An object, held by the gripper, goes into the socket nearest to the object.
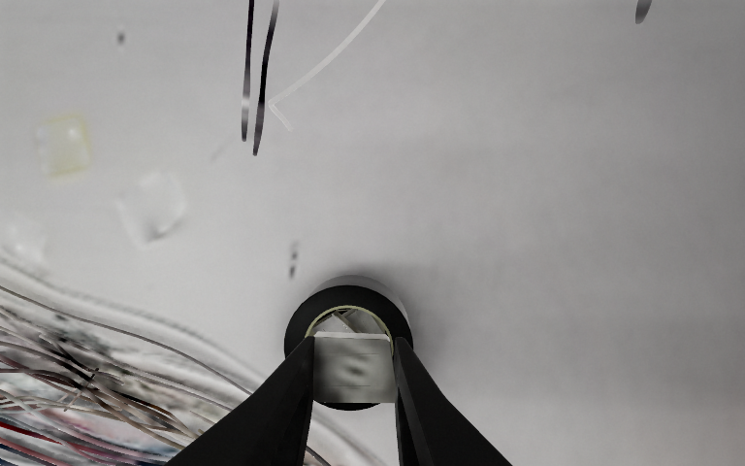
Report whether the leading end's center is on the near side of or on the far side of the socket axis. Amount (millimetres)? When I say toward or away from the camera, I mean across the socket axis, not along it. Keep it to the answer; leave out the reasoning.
near side, 9 mm

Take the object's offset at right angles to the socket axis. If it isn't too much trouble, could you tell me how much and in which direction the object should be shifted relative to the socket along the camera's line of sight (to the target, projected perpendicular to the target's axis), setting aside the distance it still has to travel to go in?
9 mm away from the camera

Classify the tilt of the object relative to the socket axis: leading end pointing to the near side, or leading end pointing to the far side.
far side

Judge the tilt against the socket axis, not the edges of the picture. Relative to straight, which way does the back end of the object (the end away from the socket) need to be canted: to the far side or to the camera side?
Far side

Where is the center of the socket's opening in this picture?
(348, 349)

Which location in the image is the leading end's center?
(355, 361)

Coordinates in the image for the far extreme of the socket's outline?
(340, 389)

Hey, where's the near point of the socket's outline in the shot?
(356, 308)

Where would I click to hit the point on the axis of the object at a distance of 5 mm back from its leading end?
(355, 366)

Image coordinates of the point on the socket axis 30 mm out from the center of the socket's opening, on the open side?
(338, 391)

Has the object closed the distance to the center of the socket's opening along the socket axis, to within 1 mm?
no

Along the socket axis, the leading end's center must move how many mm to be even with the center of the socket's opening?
25 mm

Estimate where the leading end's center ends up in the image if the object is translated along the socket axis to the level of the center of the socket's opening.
(360, 332)
